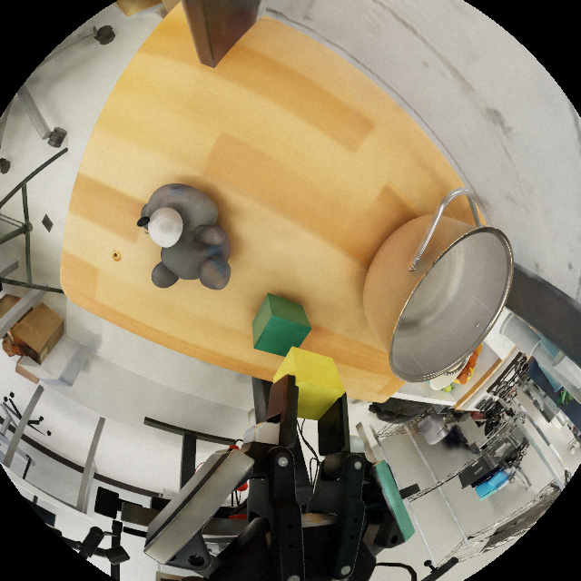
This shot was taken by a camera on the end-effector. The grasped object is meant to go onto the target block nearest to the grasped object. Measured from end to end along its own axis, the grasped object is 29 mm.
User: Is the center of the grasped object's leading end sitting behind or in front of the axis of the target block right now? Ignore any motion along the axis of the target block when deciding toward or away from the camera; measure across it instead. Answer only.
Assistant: behind

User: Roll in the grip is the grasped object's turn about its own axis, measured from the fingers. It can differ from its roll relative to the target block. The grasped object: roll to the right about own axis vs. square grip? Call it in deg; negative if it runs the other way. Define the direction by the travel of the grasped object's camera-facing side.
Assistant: -2

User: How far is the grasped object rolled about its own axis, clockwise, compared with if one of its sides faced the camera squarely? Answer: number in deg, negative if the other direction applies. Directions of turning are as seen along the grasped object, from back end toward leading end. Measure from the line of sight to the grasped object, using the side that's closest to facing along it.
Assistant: 36

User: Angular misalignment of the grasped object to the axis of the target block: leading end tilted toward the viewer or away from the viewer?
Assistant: away
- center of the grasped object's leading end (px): (302, 368)
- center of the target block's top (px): (282, 339)
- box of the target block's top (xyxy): [252, 315, 312, 359]
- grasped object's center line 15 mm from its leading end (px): (306, 385)
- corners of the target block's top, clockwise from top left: (272, 315), (312, 328), (291, 359), (252, 349)
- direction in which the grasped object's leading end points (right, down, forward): [-0.10, -0.40, 0.91]
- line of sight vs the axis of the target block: 42°

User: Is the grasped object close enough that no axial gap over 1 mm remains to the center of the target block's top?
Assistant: no
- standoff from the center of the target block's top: 17 mm
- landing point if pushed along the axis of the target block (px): (297, 350)
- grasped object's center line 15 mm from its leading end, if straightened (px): (308, 386)
